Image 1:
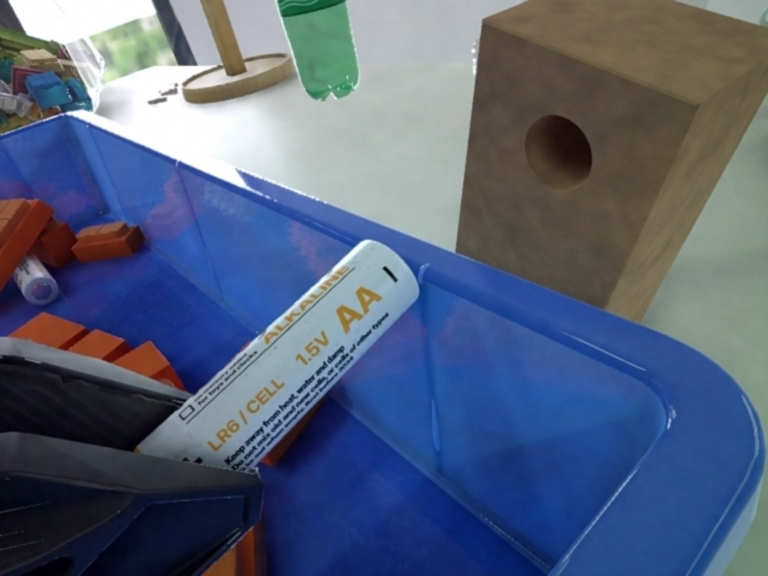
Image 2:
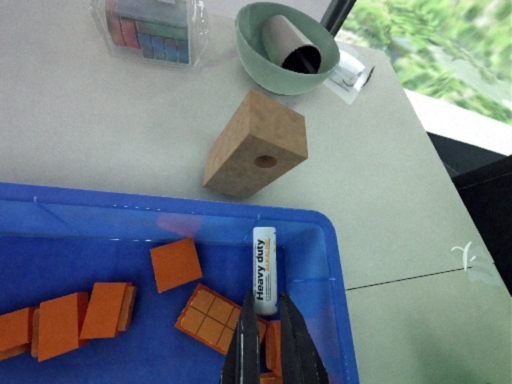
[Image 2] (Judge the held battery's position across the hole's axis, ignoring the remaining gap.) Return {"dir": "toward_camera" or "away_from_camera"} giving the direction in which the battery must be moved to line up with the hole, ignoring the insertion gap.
{"dir": "toward_camera"}
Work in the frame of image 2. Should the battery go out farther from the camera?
No
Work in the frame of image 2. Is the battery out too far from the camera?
Yes
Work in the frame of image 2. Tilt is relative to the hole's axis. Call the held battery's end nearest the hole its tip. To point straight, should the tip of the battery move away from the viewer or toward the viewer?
away
